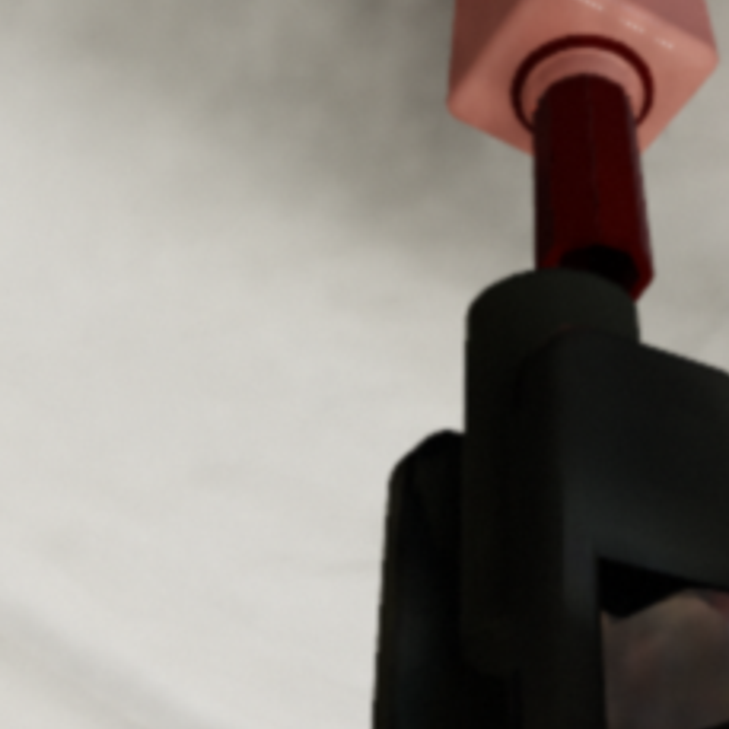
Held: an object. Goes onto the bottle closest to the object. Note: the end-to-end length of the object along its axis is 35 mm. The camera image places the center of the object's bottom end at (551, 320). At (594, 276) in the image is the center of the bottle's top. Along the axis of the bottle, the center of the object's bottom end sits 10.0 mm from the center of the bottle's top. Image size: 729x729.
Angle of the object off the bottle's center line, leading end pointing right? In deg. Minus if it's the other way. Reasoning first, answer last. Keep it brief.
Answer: Leading end at (551, 320)
10 mm back along its center line: (555, 406)
If it were straight, that would be at (554, 400)
The difference has a component of 0.3 px right
At about 10.86 px/mm, that's 0.3 / 10.86 = 0.0 mm
Its tail end leans asin(0.0 / 10) = 0° that way
Final answer: 0
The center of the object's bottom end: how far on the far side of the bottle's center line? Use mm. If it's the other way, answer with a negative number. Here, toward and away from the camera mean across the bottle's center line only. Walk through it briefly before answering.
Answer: Leading end at (551, 320), bottle at (594, 276)
Gap along the axis ≈ 10.0 mm
Pushed straight on, it lands at (549, 250)
Its miss has a component of 28.4 px closer to the camera
Scale that way ≈ 6.71 px/mm
Offset = 28.4 / 6.71 = 4.2 mm
Final answer: -4.2
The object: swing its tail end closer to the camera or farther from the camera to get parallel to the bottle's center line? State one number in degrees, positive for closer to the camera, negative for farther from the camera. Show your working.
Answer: If it were straight, the object would be seen about 48° from end-on
It's seen about 53° from end-on
Its tail end leans 53 - 48 = 5° farther from the camera, so its leading end points closer to the camera
Final answer: 5
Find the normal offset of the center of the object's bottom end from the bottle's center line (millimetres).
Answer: 6.2
